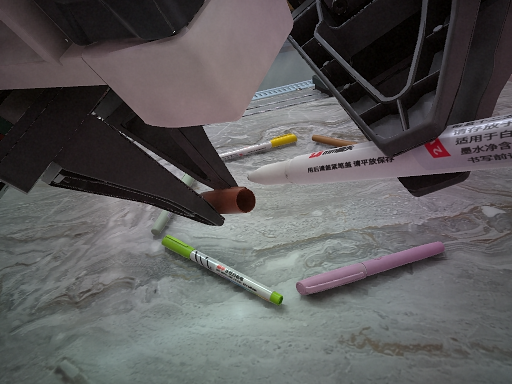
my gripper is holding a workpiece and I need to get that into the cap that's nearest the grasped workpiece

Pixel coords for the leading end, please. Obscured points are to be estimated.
[248, 177]

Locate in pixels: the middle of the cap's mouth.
[245, 200]

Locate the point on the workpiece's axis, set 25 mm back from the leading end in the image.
[287, 172]

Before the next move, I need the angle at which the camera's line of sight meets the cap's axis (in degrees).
33

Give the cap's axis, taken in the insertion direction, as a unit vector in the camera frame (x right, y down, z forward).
[-0.56, 0.05, 0.82]

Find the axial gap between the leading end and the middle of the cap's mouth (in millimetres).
7.4

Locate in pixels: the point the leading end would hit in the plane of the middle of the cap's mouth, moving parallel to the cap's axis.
[239, 179]

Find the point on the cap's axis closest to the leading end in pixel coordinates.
[255, 200]

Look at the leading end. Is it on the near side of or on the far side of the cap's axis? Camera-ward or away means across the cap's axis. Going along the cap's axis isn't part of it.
Near side

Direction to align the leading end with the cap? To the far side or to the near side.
Far side

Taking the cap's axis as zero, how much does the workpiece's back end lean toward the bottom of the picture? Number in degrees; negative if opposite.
0
